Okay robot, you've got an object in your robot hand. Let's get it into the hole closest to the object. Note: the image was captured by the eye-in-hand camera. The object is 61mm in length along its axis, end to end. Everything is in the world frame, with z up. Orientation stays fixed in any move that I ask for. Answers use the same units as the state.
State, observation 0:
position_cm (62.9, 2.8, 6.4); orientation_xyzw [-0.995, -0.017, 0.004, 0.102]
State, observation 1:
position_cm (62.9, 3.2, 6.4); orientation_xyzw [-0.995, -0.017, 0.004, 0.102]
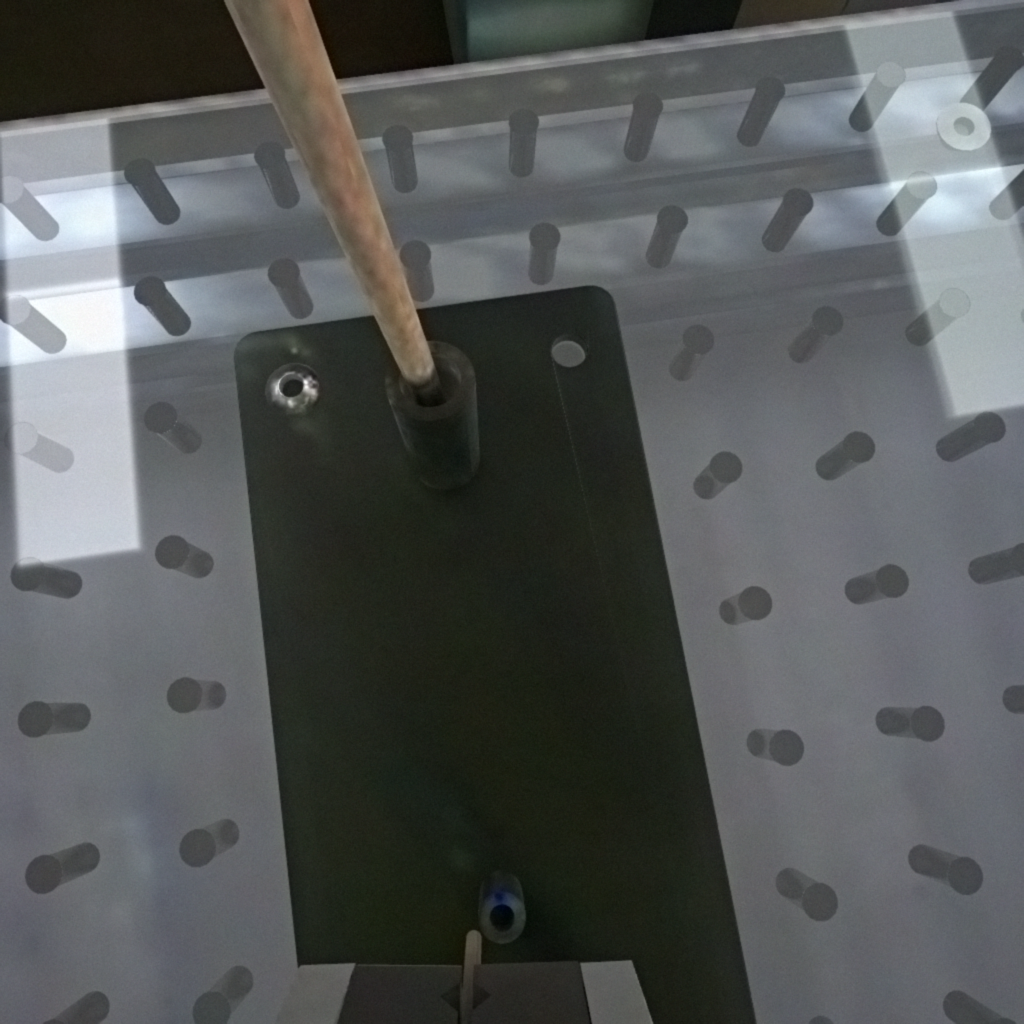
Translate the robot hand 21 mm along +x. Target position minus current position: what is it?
(2.1, 0.0, 0.0)
